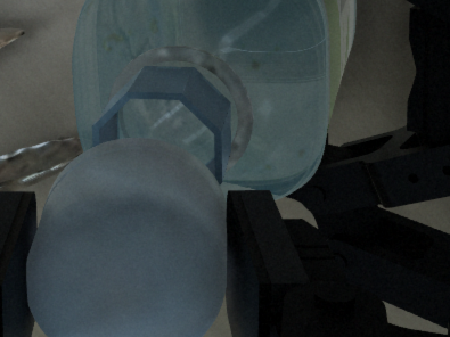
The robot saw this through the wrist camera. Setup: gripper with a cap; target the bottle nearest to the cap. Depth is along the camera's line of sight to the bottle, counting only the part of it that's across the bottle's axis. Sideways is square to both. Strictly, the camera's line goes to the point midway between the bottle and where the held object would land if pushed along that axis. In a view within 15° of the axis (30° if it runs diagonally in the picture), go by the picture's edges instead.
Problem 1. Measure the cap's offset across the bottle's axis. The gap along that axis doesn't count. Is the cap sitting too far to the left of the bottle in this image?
No

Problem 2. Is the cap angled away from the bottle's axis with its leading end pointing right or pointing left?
Left

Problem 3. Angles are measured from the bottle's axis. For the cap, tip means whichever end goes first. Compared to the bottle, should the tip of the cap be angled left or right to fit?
Right.

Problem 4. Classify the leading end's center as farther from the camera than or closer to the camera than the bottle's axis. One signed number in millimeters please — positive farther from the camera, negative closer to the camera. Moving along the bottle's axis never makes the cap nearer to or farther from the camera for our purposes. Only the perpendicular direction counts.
3.0

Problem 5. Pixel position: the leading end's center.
(135,220)

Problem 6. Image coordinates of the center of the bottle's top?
(157,154)

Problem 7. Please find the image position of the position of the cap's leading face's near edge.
(170,142)

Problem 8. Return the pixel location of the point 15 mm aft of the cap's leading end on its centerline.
(136,268)

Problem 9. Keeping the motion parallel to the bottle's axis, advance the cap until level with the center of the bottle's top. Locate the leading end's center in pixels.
(157,170)
